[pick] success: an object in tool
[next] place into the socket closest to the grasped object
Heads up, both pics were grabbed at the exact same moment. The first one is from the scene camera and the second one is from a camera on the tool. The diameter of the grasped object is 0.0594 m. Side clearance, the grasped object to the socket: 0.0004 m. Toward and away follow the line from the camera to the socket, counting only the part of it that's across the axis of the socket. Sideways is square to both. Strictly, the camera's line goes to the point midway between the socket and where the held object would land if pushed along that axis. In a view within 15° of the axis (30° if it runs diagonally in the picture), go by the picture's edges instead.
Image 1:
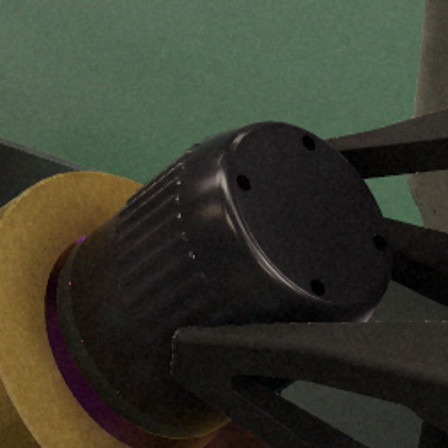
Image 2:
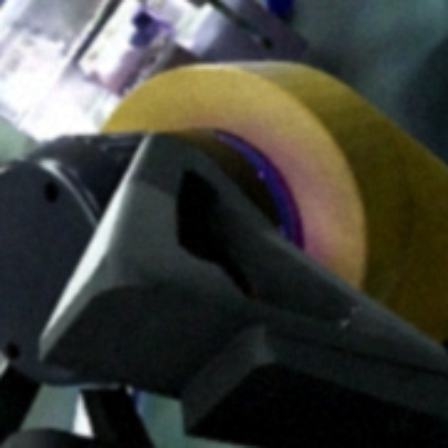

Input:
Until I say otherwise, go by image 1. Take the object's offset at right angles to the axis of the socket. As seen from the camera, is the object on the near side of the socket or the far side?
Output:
far
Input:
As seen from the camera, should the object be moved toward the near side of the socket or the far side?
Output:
near
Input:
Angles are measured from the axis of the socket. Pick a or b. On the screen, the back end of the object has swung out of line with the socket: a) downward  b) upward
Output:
b
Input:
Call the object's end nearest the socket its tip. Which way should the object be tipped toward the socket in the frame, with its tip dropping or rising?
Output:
rising
